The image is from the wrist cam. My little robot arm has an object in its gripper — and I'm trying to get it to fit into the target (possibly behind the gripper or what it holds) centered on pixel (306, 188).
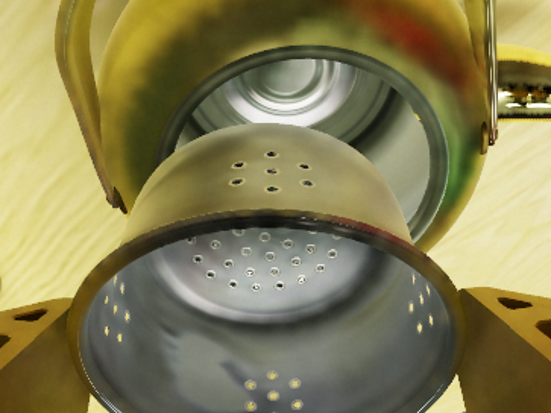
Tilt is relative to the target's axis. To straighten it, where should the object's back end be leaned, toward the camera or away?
It should be leaned away from the camera.

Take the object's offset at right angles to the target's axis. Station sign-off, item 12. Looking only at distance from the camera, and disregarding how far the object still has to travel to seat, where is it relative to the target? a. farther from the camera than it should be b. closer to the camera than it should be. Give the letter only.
a

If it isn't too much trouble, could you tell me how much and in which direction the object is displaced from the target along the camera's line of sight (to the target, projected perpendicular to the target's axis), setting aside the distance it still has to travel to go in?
3.4 mm away from the camera

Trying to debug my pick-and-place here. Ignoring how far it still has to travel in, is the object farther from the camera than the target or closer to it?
Farther

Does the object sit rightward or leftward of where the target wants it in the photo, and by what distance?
Leftward, 11.3 mm
